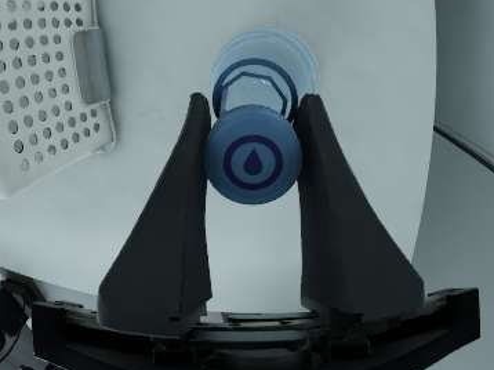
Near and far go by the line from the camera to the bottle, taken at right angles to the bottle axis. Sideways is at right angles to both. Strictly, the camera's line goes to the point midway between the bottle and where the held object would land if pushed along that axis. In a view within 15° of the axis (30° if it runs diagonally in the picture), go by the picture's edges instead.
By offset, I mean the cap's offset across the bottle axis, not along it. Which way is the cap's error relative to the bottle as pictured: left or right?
Right
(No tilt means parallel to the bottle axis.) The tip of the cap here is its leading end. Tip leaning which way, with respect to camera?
Away from the camera.
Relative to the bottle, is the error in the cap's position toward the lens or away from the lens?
Away from the lens
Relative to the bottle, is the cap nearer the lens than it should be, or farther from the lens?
Farther
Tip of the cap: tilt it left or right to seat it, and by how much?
Right by 7°
